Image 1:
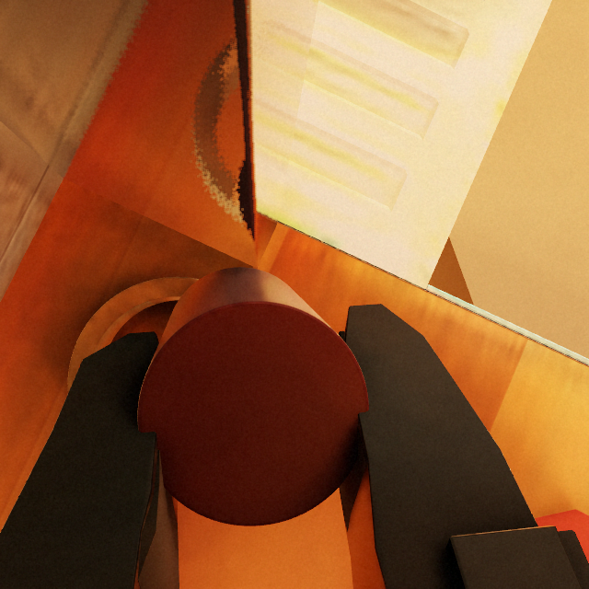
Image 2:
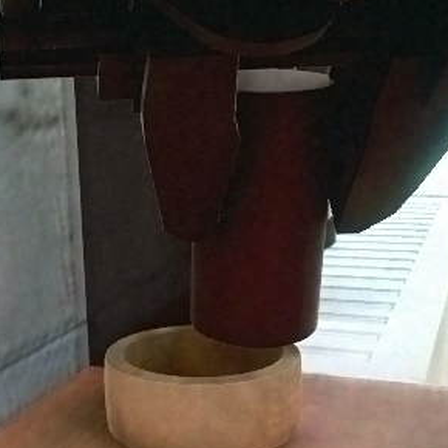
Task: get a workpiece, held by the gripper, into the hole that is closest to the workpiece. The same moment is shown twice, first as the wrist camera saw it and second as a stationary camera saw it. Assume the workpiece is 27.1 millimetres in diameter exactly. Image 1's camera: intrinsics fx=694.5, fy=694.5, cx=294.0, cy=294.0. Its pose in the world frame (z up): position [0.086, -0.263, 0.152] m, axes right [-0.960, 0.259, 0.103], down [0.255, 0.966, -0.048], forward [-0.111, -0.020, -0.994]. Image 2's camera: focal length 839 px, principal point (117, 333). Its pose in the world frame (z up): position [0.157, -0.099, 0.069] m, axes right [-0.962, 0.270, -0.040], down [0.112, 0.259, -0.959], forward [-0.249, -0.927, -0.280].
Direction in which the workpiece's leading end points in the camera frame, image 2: [0.03, 0.90, 0.43]

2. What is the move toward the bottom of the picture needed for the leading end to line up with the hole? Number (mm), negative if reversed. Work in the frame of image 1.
8
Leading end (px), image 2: (253, 321)
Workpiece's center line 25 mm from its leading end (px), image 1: (245, 367)
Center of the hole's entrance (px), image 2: (201, 350)
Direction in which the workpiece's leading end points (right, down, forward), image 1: [-0.11, -0.12, 0.99]
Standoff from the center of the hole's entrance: 4 mm
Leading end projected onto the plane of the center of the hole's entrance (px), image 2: (253, 336)

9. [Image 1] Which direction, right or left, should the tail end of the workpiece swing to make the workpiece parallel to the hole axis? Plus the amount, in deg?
1° left

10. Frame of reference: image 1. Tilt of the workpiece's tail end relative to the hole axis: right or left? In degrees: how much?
1° right
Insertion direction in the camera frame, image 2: [0.04, 0.96, 0.28]
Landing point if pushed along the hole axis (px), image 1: (239, 338)
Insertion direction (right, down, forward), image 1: [-0.10, 0.05, 0.99]
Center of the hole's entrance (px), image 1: (175, 382)
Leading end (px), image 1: (240, 338)

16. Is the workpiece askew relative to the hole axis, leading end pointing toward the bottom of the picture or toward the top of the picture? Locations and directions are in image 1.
Up
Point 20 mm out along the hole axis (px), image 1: (167, 391)
